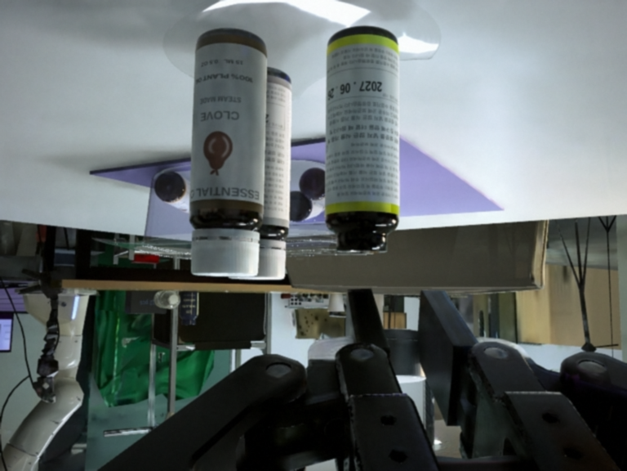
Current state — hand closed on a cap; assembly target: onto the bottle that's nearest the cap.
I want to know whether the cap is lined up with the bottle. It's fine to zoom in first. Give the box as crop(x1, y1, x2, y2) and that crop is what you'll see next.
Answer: crop(300, 200, 490, 390)
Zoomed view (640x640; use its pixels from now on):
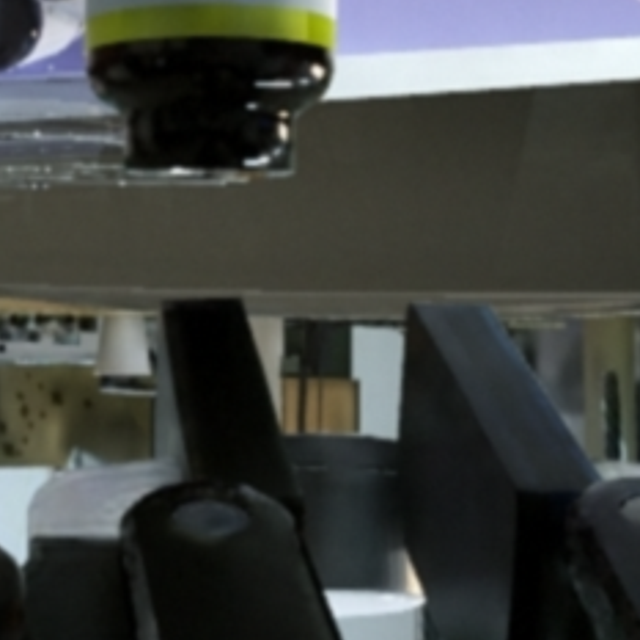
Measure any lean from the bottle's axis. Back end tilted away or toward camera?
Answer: toward
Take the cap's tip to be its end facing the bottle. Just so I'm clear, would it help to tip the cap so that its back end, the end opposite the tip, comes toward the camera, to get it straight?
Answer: No
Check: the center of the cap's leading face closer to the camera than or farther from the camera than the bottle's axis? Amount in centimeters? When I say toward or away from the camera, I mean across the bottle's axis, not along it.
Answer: Hard to tell from this view: probably between 0.10 cm farther and 1.40 cm farther. I'd look again from closer, or from another side.
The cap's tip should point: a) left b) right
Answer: b
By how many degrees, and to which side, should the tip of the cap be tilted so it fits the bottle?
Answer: 2° to the right
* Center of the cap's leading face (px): (303, 454)
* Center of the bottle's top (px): (209, 172)
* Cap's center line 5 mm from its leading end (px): (305, 508)
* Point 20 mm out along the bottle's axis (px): (208, 387)
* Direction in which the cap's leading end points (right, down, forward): [0.00, -0.94, 0.35]
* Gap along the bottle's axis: 2.61 cm
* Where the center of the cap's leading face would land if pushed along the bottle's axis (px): (303, 174)
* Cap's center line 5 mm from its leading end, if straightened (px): (303, 508)
